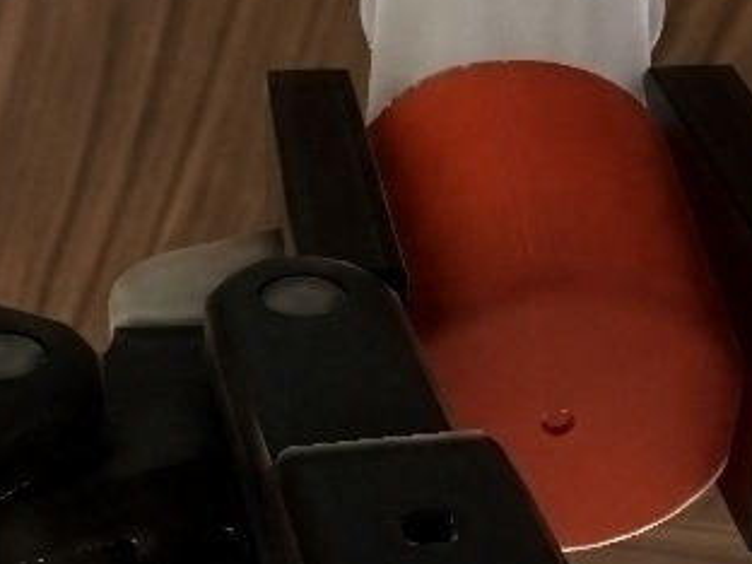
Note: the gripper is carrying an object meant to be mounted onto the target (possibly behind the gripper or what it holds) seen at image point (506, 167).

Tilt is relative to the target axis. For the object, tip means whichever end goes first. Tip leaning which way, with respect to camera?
Away from the camera.
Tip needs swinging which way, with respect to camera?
Toward the camera.
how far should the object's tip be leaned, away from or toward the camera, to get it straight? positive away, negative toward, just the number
-8°
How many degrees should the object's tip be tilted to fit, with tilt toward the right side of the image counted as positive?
9°
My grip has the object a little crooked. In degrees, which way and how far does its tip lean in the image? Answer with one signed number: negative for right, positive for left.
9°
